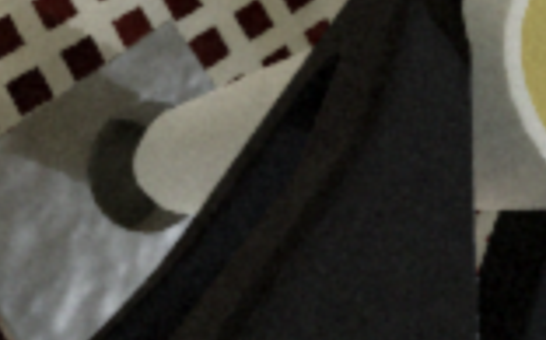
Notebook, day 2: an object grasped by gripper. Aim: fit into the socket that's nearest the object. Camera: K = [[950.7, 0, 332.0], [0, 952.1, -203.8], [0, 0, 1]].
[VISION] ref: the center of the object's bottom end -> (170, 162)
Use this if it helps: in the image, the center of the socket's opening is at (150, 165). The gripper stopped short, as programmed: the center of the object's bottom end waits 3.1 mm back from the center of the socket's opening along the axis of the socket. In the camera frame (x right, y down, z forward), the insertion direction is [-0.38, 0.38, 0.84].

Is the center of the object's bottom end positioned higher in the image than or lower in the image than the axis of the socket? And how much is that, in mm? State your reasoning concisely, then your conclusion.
Leading end at (170, 162), socket at (150, 165)
Gap along the axis ≈ 3.1 mm
Pushed straight in, it lands at (166, 162)
Its miss has a component of 2.5 px up in the image
Scale that way ≈ 5.26 px/mm
Offset = 2.5 / 5.26 = 0.5 mm
So: higher, 0.5 mm
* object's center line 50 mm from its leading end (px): (245, 145)
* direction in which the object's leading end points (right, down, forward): [-0.38, 0.38, 0.84]
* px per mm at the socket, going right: 4.9
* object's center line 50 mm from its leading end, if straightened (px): (244, 143)
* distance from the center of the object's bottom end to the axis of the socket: 3.3 mm
